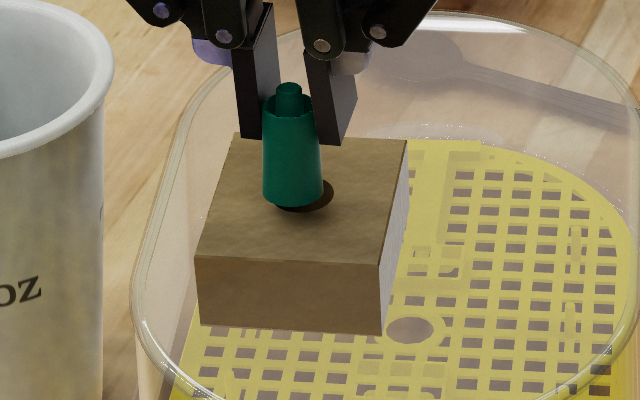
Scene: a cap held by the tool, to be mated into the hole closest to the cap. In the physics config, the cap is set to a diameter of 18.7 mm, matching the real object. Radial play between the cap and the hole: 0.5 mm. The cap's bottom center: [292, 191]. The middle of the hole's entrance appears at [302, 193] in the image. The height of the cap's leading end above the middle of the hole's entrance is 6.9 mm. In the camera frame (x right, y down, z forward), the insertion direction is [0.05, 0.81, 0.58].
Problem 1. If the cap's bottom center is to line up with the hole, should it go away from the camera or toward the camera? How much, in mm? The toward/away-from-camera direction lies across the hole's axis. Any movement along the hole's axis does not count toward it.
Away, 7.9 mm
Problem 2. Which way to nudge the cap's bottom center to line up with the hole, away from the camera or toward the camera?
Away
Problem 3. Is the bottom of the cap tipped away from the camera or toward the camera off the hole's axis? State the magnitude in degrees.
Toward, 4 deg
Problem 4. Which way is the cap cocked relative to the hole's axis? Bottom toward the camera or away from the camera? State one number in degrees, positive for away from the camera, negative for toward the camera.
-4
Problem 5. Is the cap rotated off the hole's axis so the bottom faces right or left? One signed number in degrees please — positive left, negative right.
2
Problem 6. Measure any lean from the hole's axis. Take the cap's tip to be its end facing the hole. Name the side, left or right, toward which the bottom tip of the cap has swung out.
left
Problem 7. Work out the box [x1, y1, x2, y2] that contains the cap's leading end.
[262, 175, 323, 207]
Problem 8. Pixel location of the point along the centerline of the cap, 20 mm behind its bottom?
[290, 134]
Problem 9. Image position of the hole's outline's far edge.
[300, 175]
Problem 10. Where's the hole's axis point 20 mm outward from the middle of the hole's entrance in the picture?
[298, 140]
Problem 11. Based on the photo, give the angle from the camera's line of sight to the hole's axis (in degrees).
54 deg
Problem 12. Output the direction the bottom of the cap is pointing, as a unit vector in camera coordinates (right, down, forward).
[0.03, 0.85, 0.52]
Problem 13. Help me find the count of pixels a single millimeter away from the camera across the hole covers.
1.9
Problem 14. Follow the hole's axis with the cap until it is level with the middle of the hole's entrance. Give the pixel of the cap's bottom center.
[294, 209]
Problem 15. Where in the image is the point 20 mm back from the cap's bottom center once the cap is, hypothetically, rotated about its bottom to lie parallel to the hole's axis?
[289, 137]
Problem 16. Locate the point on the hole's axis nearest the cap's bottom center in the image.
[301, 175]
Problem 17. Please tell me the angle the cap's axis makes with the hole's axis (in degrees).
5 deg
